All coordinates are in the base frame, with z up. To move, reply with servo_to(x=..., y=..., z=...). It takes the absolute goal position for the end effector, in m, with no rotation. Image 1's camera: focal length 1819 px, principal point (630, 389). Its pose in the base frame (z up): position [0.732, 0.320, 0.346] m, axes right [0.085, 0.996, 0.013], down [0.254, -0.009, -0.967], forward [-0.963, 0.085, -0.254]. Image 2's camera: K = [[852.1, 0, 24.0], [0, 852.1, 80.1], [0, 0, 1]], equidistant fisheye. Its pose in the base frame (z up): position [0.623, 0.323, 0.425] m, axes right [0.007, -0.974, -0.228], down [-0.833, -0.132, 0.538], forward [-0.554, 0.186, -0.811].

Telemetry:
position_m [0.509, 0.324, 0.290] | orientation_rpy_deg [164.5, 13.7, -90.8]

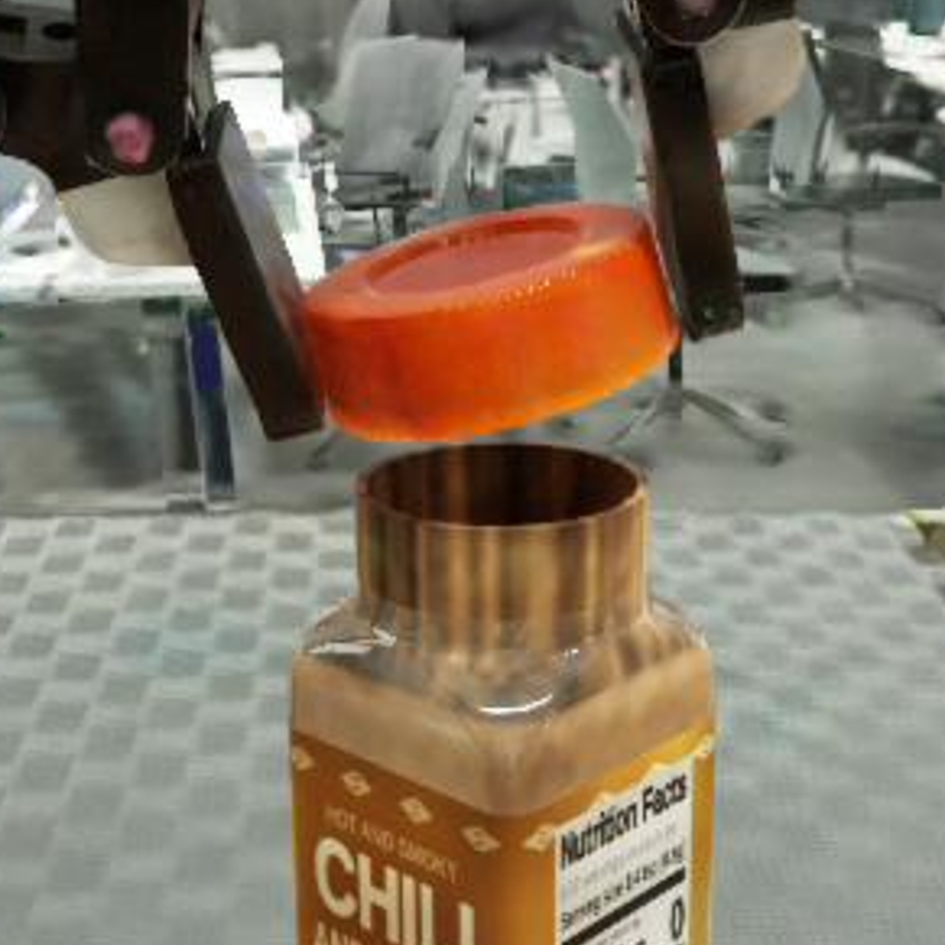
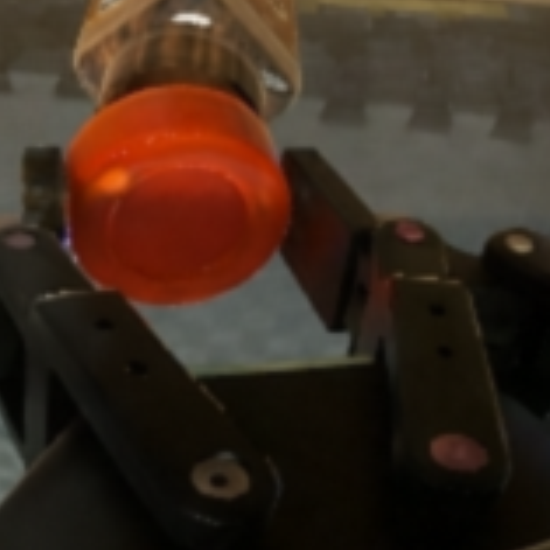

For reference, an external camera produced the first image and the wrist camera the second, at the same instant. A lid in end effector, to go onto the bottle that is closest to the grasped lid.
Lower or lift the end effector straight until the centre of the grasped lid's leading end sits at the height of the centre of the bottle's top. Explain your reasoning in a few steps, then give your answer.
Now at [0.509, 0.324, 0.290]
Move by [0.000, 0.000, -0.014]
x: 0.509 + 0.000 = 0.509
y: 0.324 + 0.000 = 0.324
z: 0.290 - 0.014 = 0.276
So: servo_to(x=0.509, y=0.324, z=0.276)

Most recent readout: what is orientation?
[164.5, 13.7, -90.8]

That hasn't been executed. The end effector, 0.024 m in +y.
servo_to(x=0.509, y=0.348, z=0.290)
